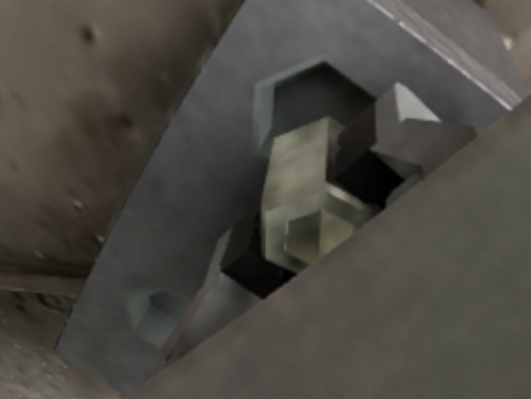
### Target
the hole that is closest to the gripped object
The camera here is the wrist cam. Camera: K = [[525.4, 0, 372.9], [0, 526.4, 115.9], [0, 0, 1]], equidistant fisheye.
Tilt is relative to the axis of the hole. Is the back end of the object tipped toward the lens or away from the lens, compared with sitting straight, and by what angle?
Away from the lens, 6°
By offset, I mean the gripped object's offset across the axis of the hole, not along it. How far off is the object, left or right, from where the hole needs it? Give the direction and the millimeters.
4 mm right
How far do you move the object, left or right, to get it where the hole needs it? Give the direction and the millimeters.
4 mm left
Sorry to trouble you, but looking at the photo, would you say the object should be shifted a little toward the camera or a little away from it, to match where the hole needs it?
toward
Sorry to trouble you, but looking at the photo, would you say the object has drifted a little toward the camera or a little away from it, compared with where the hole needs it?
away
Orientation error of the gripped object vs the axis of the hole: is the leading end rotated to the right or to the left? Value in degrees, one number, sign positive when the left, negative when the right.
8
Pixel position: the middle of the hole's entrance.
(317, 128)
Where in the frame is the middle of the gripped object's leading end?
(324, 166)
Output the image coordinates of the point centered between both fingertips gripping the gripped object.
(331, 183)
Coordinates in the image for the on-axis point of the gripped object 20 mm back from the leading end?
(320, 232)
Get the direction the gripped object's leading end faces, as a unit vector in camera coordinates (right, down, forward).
[-0.05, -0.49, 0.87]
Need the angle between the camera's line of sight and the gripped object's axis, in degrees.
35 degrees
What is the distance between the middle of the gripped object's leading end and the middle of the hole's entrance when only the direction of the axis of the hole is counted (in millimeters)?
3 mm
